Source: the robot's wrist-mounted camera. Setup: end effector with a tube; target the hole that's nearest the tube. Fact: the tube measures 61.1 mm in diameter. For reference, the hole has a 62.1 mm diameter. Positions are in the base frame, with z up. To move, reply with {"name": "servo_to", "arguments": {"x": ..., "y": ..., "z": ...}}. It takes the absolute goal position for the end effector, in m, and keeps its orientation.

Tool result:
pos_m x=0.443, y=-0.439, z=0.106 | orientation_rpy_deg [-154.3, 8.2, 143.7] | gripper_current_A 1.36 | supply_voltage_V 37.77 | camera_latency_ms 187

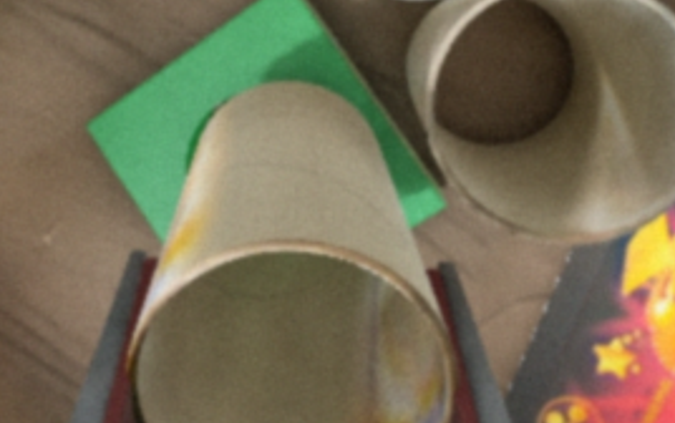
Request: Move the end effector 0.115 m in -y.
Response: {"name": "servo_to", "arguments": {"x": 0.443, "y": -0.554, "z": 0.106}}
